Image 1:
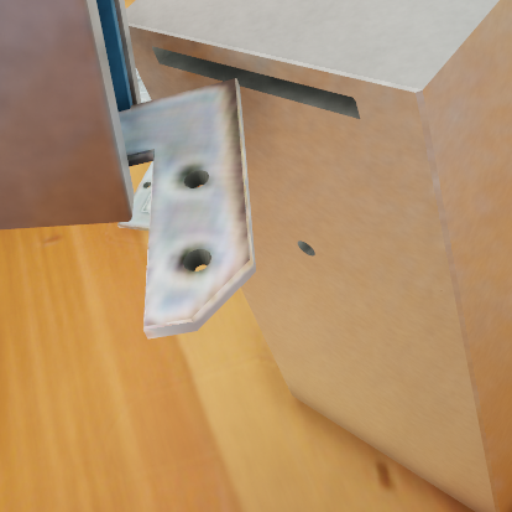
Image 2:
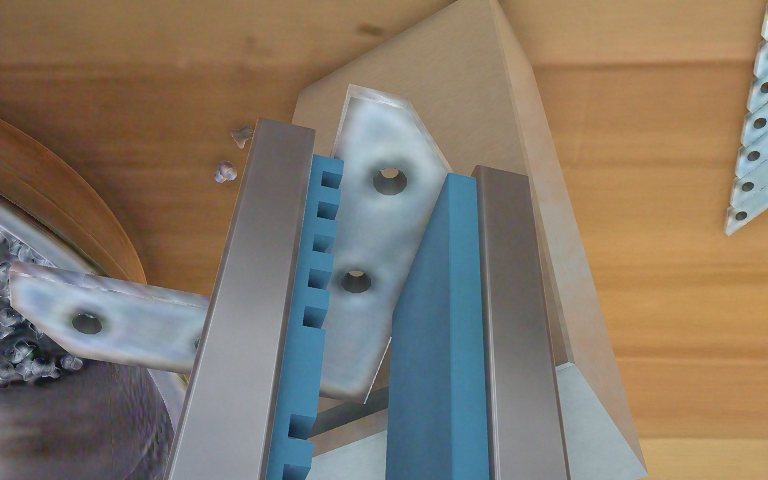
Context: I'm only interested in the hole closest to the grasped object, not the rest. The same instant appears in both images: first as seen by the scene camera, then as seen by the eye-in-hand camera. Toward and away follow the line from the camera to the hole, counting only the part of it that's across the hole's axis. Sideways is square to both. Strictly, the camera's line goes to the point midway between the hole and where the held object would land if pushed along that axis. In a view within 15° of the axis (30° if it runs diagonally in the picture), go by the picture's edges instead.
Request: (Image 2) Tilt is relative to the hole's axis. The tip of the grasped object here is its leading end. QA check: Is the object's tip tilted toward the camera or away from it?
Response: The tip is tilted 4° away from the camera.

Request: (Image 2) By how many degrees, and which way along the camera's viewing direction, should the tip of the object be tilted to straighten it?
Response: 4° toward the camera

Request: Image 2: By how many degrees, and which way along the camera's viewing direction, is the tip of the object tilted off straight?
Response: 4° away from the camera
